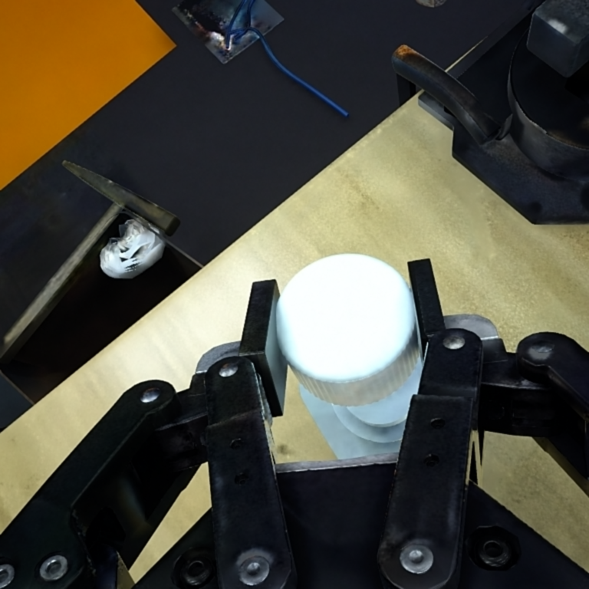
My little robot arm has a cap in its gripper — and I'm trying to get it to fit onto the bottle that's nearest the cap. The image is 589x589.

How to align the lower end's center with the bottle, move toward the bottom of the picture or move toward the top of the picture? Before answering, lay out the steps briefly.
Lower end at (353, 342), bottle at (378, 383)
Gap along the axis ≈ 33.2 mm
Pushed straight on, it lands at (365, 362)
Its miss has a component of 20.9 px toward the top of the picture
Scale that way ≈ 2.83 px/mm
Offset = 20.9 / 2.83 = 7.4 mm
=> down

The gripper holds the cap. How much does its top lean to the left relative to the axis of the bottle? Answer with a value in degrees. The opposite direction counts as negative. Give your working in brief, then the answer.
Lower end at (353, 342)
20 mm back along its center line: (342, 313)
If it were straight, that would be at (344, 327)
The difference has a component of 1.6 px to the left
At about 3.61 px/mm, that's 1.6 / 3.61 = 0.4 mm
Its top leans asin(0.4 / 20) = 1° that way, so its lower end points to the right
=> +1

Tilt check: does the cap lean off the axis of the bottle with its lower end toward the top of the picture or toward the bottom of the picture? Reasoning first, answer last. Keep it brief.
Lower end at (353, 342)
20 mm back along its center line: (342, 313)
If it were straight, that would be at (344, 327)
The difference has a component of 13.7 px toward the top of the picture
At about 3.52 px/mm, that's 13.7 / 3.52 = 3.9 mm
Its top leans asin(3.9 / 20) = 11° that way, so its lower end points toward the bottom of the picture
=> down

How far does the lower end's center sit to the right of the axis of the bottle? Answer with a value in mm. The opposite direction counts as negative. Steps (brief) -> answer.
Lower end at (353, 342), bottle at (378, 383)
Gap along the axis ≈ 33.2 mm
Pushed straight on, it lands at (365, 362)
Its miss has a component of 12.8 px to the left
Scale that way ≈ 2.86 px/mm
Offset = 12.8 / 2.86 = 4.5 mm
=> -4.5

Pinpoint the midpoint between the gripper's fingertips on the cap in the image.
(344, 296)

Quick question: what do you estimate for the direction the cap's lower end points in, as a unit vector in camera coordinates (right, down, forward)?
[0.23, 0.46, 0.86]
